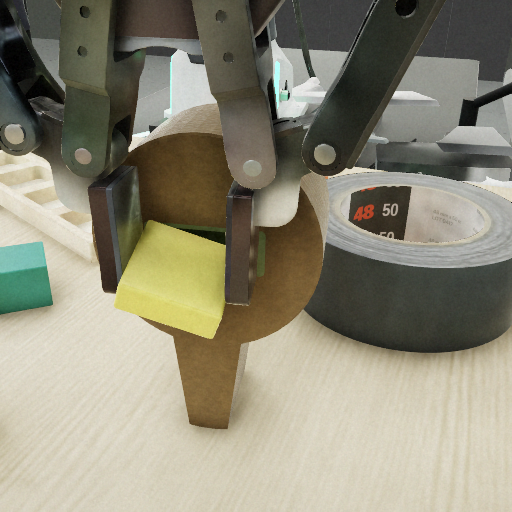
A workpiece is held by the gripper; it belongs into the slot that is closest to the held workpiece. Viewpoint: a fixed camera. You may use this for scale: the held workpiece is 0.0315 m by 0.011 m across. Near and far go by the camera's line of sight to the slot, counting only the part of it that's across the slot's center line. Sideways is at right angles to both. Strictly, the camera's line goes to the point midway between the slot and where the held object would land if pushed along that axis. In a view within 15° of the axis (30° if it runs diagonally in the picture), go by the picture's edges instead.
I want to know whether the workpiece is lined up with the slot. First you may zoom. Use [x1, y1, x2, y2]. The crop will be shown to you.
[90, 150, 300, 360]
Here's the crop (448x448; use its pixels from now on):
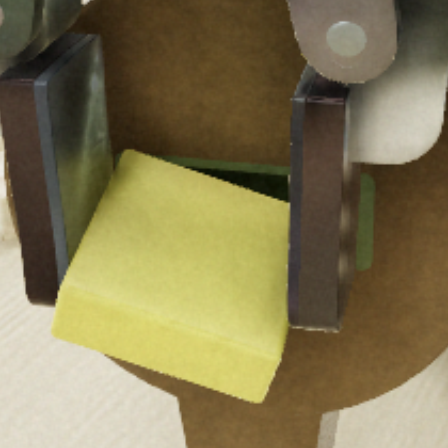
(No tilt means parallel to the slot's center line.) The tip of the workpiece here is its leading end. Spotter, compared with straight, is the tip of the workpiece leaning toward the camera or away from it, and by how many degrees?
Toward the camera, 11.4°
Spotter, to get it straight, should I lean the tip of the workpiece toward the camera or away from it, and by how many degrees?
Away from the camera, 11.4°
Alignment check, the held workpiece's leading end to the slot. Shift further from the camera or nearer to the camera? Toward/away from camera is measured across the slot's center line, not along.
Further
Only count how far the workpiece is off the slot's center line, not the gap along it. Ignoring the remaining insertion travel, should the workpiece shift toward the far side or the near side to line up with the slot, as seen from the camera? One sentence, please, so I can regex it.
It should shift toward the far side.
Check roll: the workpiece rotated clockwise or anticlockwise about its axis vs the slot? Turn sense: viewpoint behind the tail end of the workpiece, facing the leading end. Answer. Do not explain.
Clockwise
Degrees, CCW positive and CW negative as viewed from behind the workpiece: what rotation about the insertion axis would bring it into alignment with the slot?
18.6°
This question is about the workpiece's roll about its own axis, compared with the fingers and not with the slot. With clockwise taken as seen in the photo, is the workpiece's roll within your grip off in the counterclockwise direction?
No
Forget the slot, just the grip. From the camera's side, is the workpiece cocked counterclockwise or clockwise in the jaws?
clockwise
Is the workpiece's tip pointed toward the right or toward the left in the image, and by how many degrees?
Toward the left, 6.8°
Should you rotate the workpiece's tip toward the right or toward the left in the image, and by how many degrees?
Toward the right, 6.8°
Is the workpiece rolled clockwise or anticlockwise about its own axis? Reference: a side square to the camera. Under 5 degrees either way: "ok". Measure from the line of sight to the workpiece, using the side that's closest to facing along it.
ok
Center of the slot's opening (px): [243, 211]
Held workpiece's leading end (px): [215, 202]
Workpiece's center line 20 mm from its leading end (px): [183, 290]
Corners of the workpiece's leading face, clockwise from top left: [125, 144], [320, 210], [300, 258], [112, 195]
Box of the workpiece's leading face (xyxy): [112, 144, 320, 258]
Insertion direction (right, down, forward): [0.16, -0.46, 0.87]
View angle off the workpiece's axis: 42.3 degrees
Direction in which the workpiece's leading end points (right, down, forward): [0.15, -0.65, 0.75]
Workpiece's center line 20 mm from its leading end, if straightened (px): [179, 264]
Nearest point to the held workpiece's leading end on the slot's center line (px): [236, 225]
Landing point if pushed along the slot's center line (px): [223, 189]
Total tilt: 13.2 degrees
